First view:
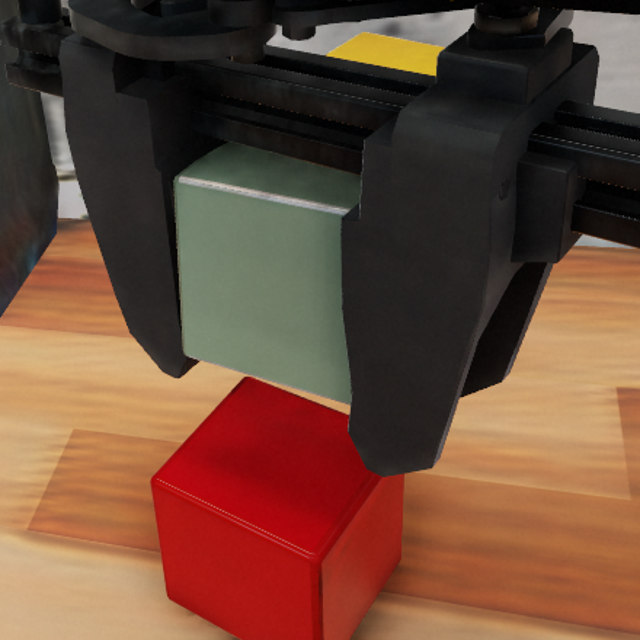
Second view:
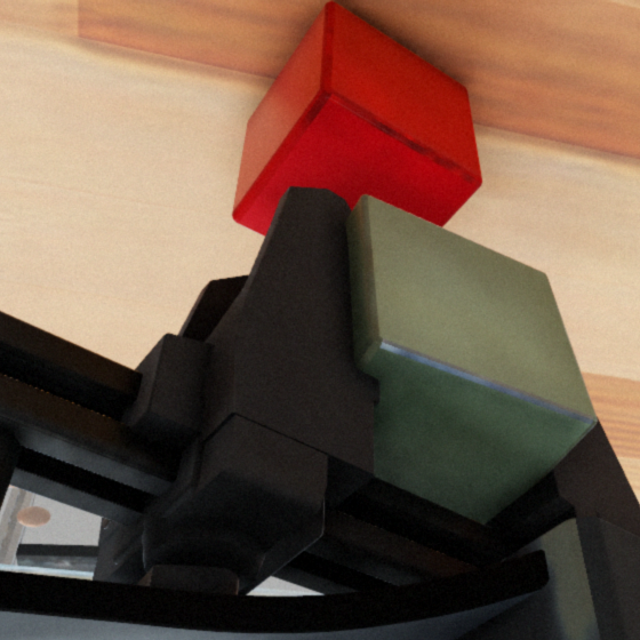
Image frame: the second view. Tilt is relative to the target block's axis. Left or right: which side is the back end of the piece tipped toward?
Right

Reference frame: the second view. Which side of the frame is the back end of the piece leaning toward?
Right

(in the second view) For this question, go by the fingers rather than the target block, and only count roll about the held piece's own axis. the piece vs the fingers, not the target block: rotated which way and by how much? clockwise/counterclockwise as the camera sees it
counterclockwise, 9°

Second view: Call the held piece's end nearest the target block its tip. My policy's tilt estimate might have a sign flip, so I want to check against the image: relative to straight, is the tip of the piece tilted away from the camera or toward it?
The tip is tilted away from the camera.

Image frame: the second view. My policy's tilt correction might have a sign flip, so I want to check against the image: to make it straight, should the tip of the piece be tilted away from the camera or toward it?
The tip should be tilted toward the camera.

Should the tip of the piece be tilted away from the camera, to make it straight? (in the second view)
No

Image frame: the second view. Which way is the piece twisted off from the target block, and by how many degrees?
Counterclockwise, 5°

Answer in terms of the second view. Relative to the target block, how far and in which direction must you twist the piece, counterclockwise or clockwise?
Twist it 5° clockwise.

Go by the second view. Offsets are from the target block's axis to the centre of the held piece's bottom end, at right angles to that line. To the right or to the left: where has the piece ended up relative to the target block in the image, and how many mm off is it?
To the right, 7.1 mm
